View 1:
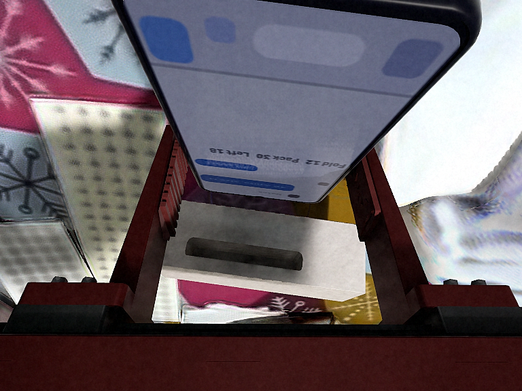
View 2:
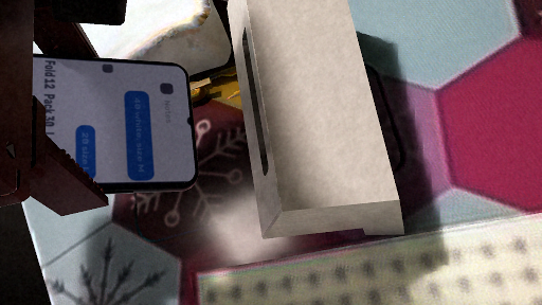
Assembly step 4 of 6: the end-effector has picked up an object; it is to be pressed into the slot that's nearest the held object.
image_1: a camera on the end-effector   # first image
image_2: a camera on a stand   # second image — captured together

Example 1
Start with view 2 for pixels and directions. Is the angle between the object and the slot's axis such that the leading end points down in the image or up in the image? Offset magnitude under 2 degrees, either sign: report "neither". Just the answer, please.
Down
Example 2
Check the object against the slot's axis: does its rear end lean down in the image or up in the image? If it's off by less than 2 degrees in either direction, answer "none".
Up
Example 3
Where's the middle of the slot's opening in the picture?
(254, 99)
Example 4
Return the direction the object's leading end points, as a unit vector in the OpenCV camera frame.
[0.93, 0.01, 0.36]
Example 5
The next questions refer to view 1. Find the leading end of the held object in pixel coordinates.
(260, 192)
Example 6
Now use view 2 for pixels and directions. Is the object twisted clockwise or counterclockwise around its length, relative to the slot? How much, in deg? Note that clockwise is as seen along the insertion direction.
Counterclockwise, 1.4 degrees
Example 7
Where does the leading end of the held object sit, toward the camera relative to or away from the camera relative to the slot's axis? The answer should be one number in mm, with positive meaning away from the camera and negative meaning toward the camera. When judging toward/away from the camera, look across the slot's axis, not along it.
31
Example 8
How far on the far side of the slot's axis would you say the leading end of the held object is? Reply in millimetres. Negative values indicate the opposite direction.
31
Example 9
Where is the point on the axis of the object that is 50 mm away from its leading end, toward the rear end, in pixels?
(90, 122)
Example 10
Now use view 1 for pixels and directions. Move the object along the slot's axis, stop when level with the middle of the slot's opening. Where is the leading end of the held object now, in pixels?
(258, 207)
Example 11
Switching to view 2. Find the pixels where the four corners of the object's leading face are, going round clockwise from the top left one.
(189, 69), (200, 178), (197, 184), (186, 77)
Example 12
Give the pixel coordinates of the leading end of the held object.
(193, 125)
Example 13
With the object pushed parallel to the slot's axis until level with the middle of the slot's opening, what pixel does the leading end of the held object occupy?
(243, 122)
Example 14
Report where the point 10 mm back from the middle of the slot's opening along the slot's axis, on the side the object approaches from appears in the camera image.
(233, 100)
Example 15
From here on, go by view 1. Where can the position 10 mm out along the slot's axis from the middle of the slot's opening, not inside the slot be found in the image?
(244, 249)
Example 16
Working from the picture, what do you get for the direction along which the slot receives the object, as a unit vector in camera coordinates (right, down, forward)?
[-0.06, 0.39, 0.92]
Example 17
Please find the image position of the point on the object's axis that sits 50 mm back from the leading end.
(265, 164)
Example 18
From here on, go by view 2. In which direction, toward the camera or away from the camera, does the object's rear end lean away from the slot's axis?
Toward
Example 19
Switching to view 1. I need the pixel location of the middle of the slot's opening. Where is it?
(244, 253)
